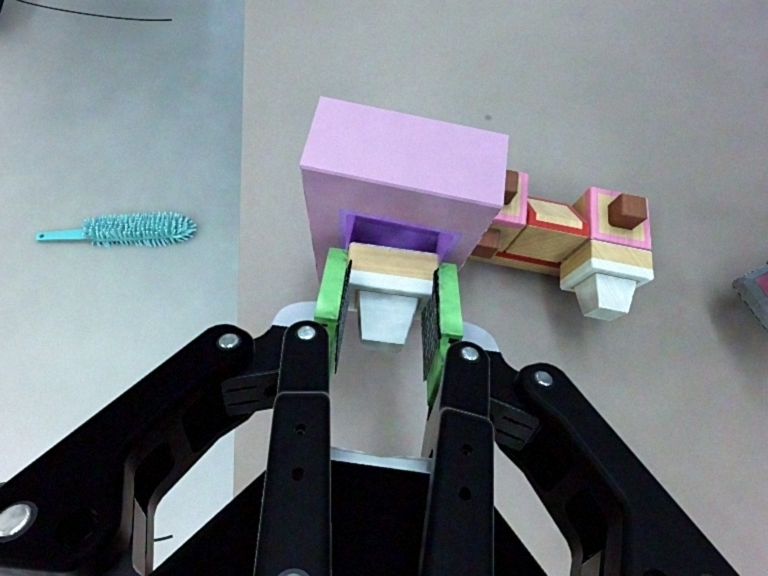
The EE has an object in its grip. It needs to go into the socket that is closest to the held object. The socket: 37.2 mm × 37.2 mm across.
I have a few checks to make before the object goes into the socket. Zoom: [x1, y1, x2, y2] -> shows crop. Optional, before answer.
[310, 160, 510, 360]
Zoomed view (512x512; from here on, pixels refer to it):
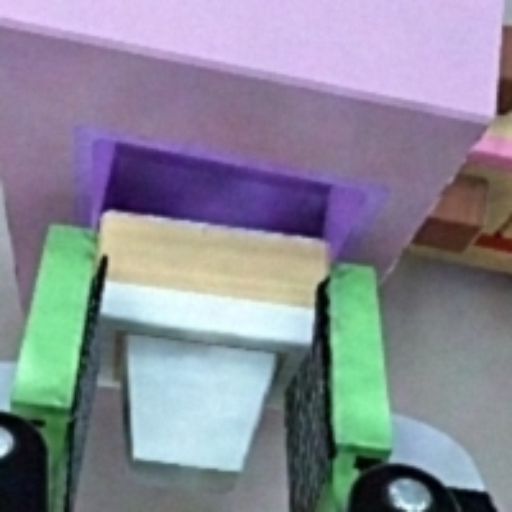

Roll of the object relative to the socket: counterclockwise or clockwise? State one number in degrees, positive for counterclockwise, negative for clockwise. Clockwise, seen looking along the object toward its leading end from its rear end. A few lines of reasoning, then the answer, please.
Across its leading end, its midline runs from [101, 253] to [311, 282]
Matched to the socket, that would run from [101, 253] to [310, 282]
So it's rolled about 0°
Answer: 0

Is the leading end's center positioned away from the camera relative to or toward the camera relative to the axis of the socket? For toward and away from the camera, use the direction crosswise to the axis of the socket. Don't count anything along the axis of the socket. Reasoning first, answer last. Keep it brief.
Leading end at [206, 268], socket at [215, 227]
Gap along the axis ≈ 5.3 mm
Pushed straight in, it lands at [212, 236]
Its miss has a component of 10.1 px away from the camera
Scale that way ≈ 3.02 px/mm
Offset = 10.1 / 3.02 = 3.3 mm
Answer: Away

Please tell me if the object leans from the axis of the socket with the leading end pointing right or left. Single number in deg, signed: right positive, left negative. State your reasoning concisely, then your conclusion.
Leading end at [206, 268]
30 mm back along its center line: [184, 465]
If it were straight, that would be at [171, 462]
The difference has a component of 13.3 px right
At about 7.22 px/mm, that's 13.3 / 7.22 = 1.8 mm
Its rear end leans asin(1.8 / 30) = 3° that way, so its leading end points left
Answer: -3

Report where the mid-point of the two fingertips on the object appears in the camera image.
[203, 306]

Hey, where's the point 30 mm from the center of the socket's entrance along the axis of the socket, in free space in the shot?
[180, 419]
